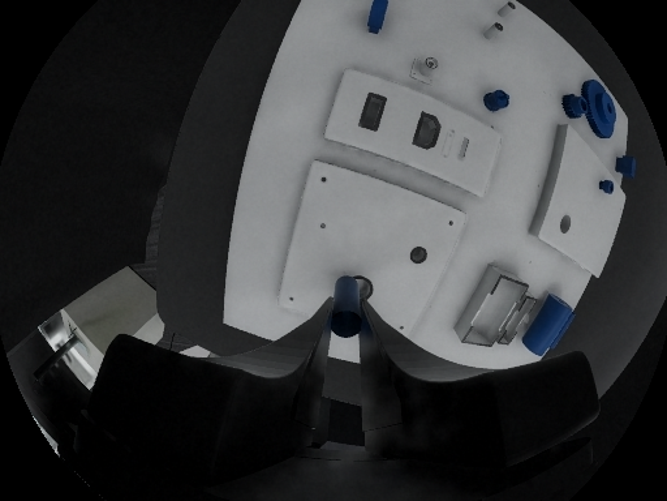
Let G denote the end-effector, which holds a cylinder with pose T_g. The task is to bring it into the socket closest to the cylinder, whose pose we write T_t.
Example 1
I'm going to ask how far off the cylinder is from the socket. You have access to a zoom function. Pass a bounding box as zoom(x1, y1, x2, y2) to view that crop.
zoom(290, 250, 430, 390)
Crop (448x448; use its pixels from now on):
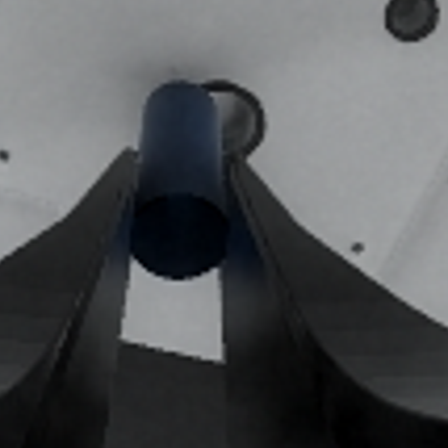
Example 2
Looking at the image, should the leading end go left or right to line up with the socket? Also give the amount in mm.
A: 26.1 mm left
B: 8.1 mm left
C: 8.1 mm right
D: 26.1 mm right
C
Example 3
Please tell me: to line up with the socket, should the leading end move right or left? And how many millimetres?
8.1 mm right
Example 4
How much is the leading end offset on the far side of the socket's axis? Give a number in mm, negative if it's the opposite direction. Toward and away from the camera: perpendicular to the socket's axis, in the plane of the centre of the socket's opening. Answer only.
-6.2
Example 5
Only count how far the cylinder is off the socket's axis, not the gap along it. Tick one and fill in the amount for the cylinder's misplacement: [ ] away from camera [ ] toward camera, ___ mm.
Toward camera, 6.2 mm
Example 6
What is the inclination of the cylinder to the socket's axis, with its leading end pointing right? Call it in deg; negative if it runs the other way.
-0.3
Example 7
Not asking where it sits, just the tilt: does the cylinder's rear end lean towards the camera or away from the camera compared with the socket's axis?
Towards
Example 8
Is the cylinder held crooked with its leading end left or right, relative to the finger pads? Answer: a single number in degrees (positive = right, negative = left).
0.0
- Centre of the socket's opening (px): (218, 125)
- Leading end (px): (180, 115)
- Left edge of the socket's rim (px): (179, 127)
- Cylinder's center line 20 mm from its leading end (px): (180, 156)
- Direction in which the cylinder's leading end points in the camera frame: [0.06, -0.24, 0.97]
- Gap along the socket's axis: 5.8 mm
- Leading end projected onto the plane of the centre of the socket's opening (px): (180, 102)
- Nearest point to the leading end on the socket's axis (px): (219, 138)
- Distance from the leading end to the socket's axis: 10.2 mm
